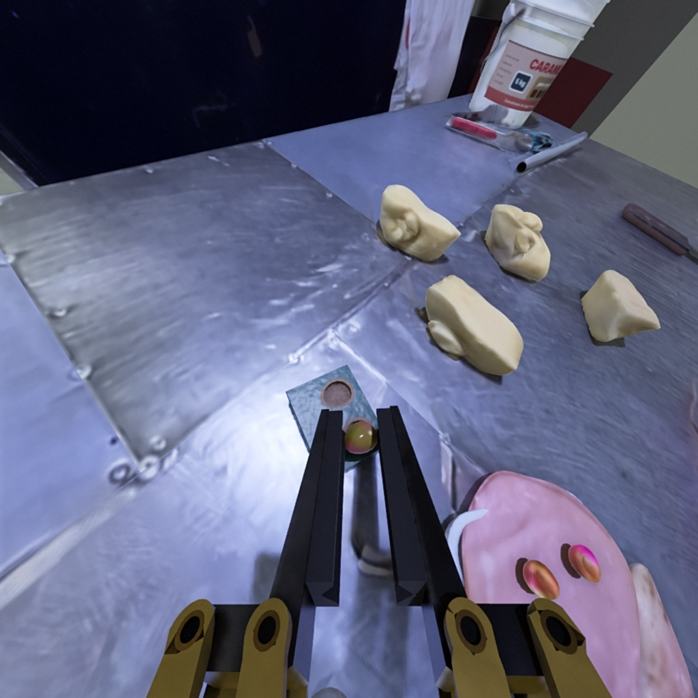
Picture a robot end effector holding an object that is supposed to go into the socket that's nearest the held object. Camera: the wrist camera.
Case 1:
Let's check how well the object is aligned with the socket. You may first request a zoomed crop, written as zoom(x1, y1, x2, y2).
zoom(300, 400, 400, 500)
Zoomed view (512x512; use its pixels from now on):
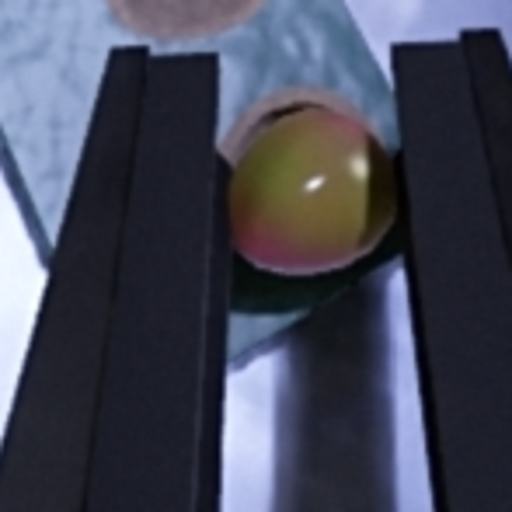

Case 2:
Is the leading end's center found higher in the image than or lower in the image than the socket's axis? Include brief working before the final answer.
Leading end at [307, 198], socket at [298, 178]
Gap along the axis ≈ 25.6 mm
Pushed straight in, it lands at [269, 214]
Its miss has a component of 36.7 px down in the image
Scale that way ≈ 7.9 px/mm
Offset = 36.7 / 7.9 = 4.6 mm
=> Lower

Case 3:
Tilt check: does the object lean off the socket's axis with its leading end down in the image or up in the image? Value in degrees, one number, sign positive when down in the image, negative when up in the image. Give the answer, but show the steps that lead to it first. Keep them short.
Leading end at [307, 198]
10 mm back along its center line: [328, 179]
If it were straight, that would be at [325, 190]
The difference has a component of 10.7 px up in the image
At about 10.02 px/mm, that's 10.7 / 10.02 = 1.1 mm
Its rear end leans asin(1.1 / 10) = 6° that way, so its leading end points down in the image
=> 6

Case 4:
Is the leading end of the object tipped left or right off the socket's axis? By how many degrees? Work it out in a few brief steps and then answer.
Leading end at [307, 198]
10 mm back along its center line: [328, 179]
If it were straight, that would be at [325, 190]
The difference has a component of 2.9 px right
At about 9.12 px/mm, that's 2.9 / 9.12 = 0.3 mm
Its rear end leans asin(0.3 / 10) = 2° that way, so its leading end points left
=> 2° left
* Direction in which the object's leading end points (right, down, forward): [-0.19, 0.54, 0.82]
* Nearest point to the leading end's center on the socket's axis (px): [340, 156]
